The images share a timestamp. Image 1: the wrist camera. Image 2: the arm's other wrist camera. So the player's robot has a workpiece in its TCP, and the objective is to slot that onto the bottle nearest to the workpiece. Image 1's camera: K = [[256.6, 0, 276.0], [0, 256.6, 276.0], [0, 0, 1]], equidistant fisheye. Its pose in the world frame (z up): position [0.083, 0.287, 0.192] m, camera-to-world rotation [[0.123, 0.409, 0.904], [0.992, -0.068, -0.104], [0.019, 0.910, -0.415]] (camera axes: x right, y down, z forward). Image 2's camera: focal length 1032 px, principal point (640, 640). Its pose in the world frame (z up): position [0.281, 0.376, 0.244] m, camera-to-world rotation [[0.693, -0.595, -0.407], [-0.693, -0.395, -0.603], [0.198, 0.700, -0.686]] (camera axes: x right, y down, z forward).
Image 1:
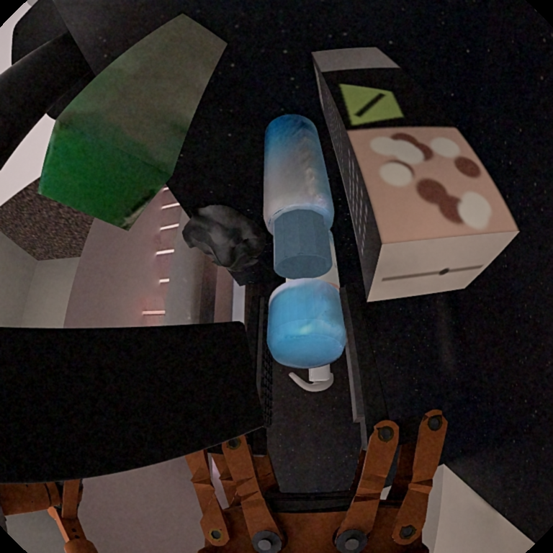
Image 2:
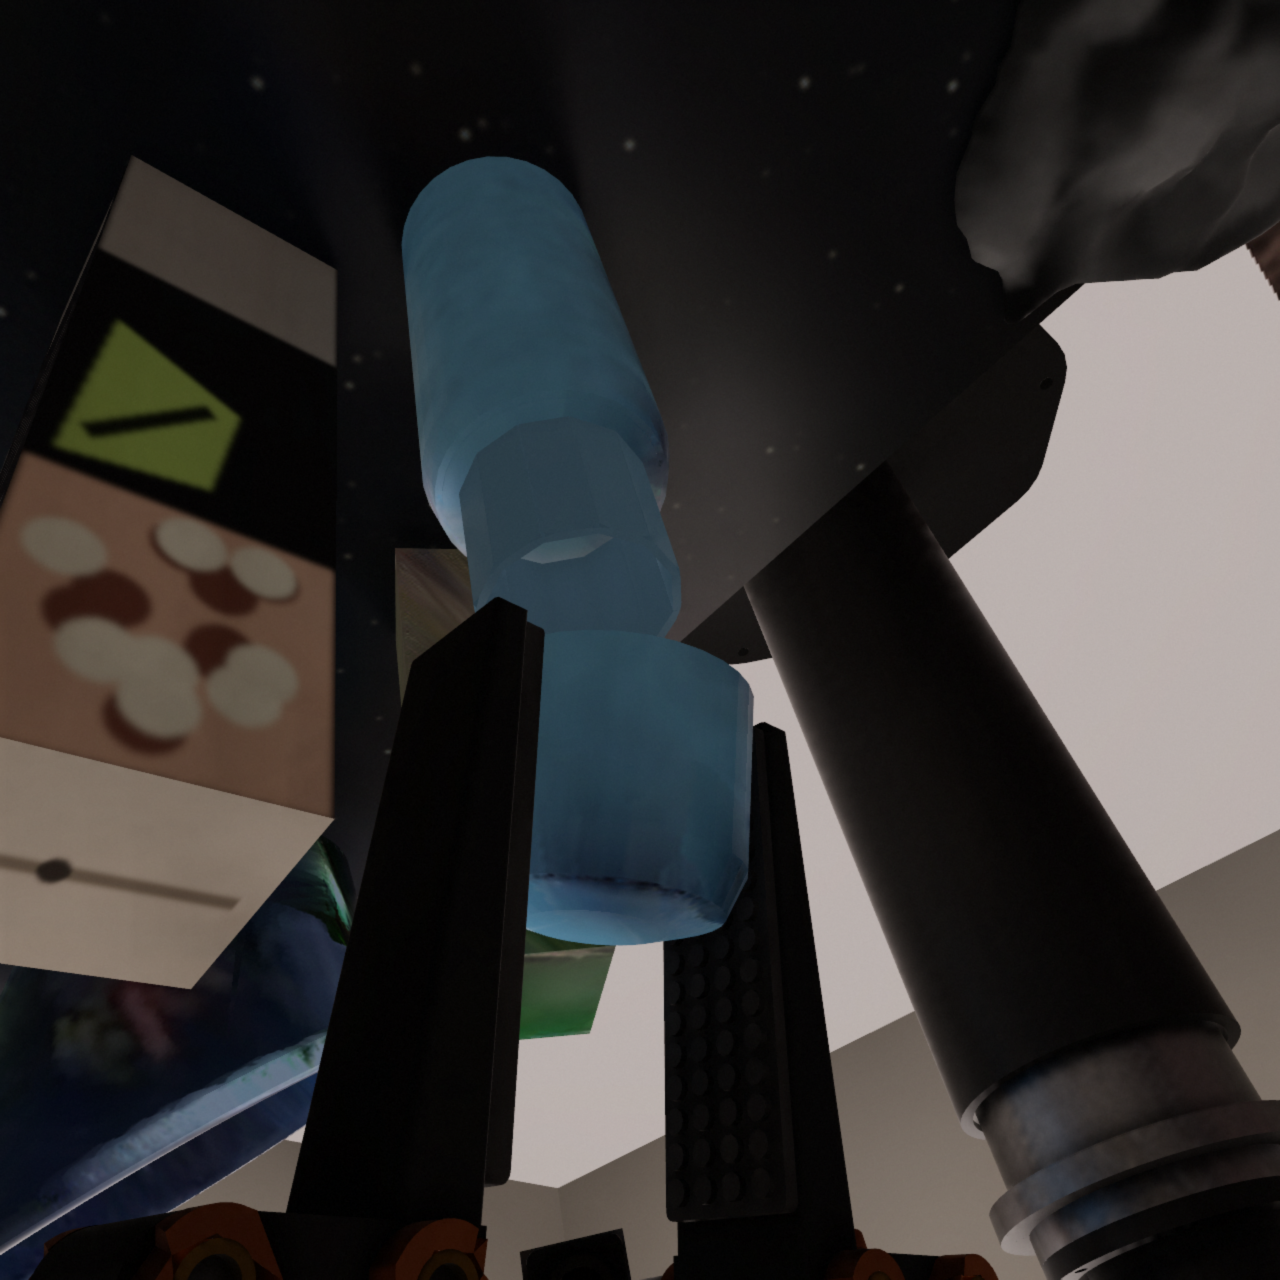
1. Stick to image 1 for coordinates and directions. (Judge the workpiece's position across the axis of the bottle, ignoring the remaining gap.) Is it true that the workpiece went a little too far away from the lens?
Yes

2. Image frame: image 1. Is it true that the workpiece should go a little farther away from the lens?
No

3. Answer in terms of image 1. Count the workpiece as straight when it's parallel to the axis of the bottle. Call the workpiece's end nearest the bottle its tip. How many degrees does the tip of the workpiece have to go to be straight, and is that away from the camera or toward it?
22°, toward the camera

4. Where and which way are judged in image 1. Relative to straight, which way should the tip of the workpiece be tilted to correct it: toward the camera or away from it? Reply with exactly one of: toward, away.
toward

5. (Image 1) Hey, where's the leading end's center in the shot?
(305, 304)

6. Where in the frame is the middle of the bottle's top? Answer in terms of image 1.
(303, 268)

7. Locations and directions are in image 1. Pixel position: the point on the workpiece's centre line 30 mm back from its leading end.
(307, 353)

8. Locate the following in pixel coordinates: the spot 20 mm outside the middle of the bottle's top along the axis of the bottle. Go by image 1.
(305, 302)

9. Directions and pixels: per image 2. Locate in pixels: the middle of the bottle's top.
(581, 610)

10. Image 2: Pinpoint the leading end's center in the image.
(616, 697)

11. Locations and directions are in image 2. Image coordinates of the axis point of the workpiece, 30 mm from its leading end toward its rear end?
(596, 909)

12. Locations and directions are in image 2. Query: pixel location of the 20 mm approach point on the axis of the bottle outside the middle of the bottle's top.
(603, 705)

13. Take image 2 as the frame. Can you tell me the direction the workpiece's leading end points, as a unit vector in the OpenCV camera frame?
[0.07, -0.87, 0.48]

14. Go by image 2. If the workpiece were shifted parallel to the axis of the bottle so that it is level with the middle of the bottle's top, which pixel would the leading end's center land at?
(592, 601)

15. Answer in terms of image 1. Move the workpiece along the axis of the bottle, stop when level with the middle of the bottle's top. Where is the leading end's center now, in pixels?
(302, 270)

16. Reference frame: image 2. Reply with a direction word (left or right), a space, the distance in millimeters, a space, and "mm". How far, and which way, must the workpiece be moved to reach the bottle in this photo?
left 2.1 mm

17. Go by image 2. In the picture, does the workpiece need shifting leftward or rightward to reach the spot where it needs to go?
It needs shifting leftward.
